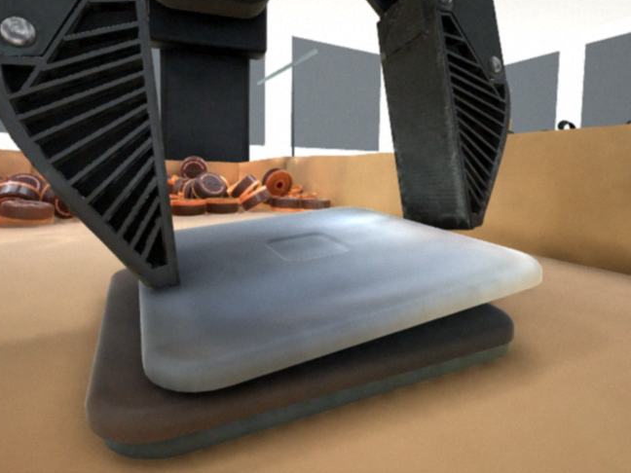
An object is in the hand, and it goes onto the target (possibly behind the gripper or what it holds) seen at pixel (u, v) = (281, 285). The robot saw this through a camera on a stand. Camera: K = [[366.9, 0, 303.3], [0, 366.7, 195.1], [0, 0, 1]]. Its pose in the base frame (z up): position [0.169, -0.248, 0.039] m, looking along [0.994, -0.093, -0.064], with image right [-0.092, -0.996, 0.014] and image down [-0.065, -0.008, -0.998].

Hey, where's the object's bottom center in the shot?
(307, 257)
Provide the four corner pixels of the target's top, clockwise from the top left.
(114, 262), (339, 245), (538, 319), (73, 429)
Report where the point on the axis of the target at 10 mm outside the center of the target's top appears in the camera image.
(281, 243)
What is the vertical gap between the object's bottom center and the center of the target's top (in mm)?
6.3 mm
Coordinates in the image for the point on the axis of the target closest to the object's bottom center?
(281, 259)
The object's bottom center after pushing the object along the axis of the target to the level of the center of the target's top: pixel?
(306, 282)
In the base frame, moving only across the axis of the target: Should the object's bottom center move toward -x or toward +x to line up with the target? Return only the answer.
-x
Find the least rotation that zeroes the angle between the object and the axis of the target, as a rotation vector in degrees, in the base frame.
[4, 5, 0]
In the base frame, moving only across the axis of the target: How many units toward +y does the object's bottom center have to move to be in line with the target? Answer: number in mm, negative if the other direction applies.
+6.2
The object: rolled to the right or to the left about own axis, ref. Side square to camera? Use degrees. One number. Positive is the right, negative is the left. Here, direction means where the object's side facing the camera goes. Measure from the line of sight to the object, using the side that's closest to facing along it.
+24
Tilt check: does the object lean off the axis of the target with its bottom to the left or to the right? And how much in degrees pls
right, 4°
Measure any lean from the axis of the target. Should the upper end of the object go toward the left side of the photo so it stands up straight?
No
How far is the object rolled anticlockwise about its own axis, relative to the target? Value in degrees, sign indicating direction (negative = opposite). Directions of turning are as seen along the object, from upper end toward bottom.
0
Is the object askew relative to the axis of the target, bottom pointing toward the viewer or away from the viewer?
away
